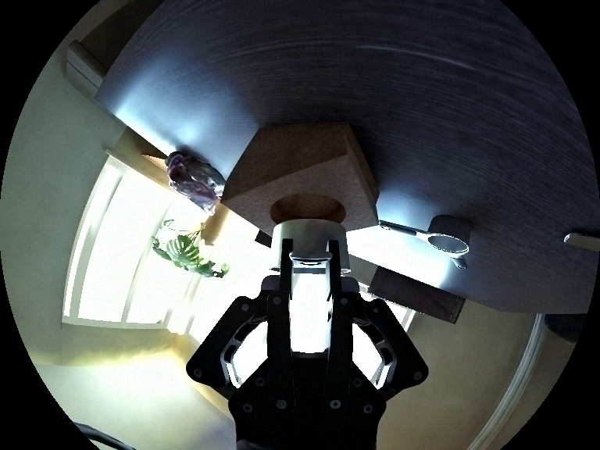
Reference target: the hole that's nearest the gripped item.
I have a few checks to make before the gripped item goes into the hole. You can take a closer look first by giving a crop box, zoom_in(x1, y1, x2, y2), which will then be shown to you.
zoom_in(200, 170, 360, 330)
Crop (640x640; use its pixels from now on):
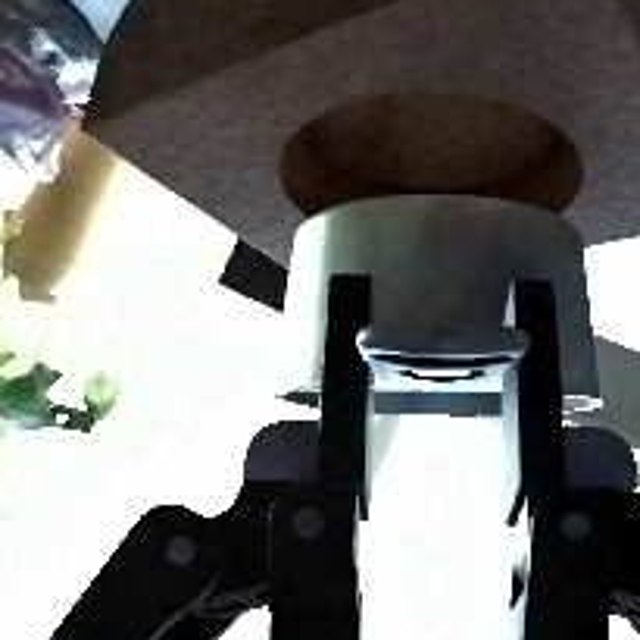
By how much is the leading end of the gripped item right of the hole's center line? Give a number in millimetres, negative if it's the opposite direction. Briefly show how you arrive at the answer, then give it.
Leading end at (438, 239), hole at (430, 183)
Gap along the axis ≈ 13.0 mm
Pushed straight in, it lands at (439, 197)
Its miss has a component of 8.6 px right
Scale that way ≈ 3.61 px/mm
Offset = 8.6 / 3.61 = 2.4 mm
Final answer: 2.4
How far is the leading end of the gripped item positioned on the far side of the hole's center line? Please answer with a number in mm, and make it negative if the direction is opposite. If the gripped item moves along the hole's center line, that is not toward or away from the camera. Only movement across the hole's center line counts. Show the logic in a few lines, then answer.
Leading end at (438, 239), hole at (430, 183)
Gap along the axis ≈ 13.0 mm
Pushed straight in, it lands at (439, 197)
Its miss has a component of 14.2 px away from the camera
Scale that way ≈ 1.82 px/mm
Offset = 14.2 / 1.82 = 7.8 mm
Final answer: 7.8
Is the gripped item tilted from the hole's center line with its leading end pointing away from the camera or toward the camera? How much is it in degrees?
11° toward
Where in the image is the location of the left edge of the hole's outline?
(280, 181)
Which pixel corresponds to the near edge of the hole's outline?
(431, 90)
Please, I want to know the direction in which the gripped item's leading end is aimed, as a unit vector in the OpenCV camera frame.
[0.03, -0.95, 0.30]
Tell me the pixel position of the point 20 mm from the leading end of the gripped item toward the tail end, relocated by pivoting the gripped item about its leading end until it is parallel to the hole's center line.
(438, 307)
